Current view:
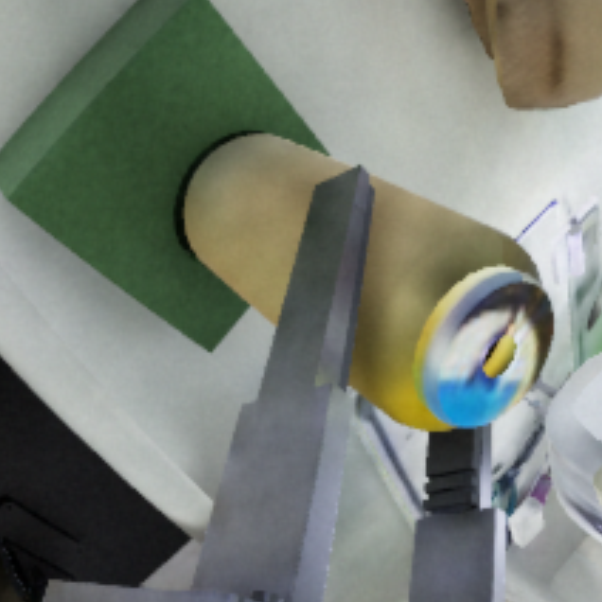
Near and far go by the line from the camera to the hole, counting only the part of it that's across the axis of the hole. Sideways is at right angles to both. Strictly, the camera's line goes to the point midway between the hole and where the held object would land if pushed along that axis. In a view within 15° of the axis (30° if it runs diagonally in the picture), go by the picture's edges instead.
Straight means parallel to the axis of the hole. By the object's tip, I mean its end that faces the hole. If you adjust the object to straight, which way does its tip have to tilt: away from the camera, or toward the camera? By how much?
Toward the camera, 9.9 degrees
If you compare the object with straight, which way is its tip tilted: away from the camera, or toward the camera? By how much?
Away from the camera, 9.9 degrees
